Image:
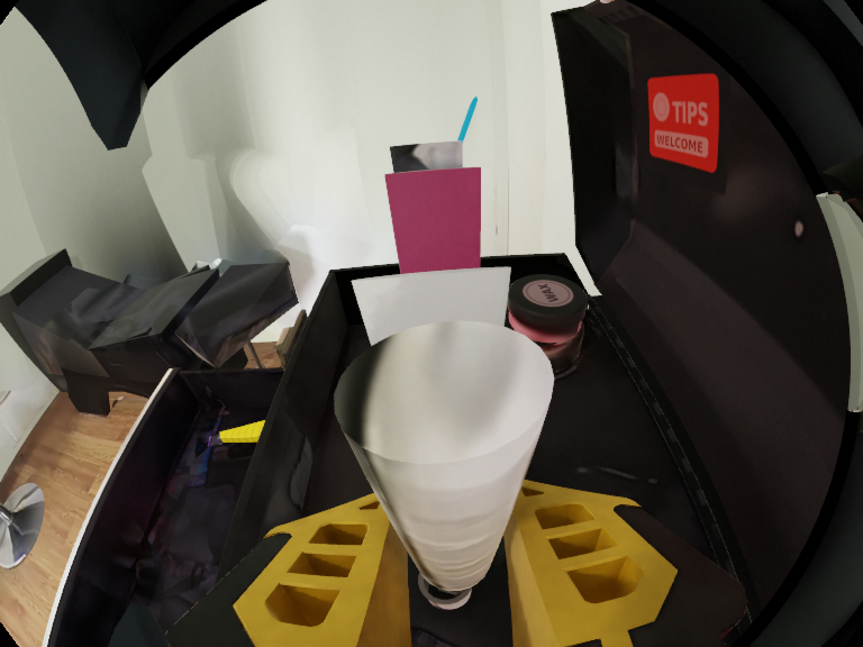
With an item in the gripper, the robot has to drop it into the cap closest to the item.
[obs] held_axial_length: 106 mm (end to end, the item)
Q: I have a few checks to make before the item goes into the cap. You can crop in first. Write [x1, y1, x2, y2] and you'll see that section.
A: [400, 517, 530, 647]
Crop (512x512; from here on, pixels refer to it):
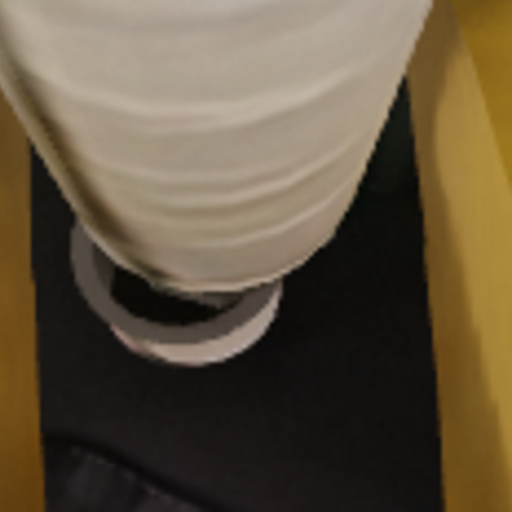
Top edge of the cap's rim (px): [177, 169]
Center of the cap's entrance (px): [179, 247]
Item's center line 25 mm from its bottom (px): [210, 153]
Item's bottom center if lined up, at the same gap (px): [170, 203]

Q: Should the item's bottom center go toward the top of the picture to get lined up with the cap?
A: Yes

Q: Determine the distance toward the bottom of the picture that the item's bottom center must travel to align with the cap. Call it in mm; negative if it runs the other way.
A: -3
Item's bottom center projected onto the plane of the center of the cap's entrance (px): [218, 267]
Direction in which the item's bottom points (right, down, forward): [0.06, 0.81, 0.58]

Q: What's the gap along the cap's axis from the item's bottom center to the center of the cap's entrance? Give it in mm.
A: Unclear from nearly end-on: probably 16 to 34 mm. A look from the side would help.
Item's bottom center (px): [213, 225]

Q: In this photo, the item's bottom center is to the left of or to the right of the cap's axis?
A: Right

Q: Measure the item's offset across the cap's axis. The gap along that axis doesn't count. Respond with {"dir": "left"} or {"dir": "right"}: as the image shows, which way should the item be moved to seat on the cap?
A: {"dir": "left"}

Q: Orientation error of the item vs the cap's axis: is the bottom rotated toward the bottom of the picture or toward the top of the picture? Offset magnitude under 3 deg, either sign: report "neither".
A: neither

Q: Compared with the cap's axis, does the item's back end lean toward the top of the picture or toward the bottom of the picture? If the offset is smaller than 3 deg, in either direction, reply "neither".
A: neither
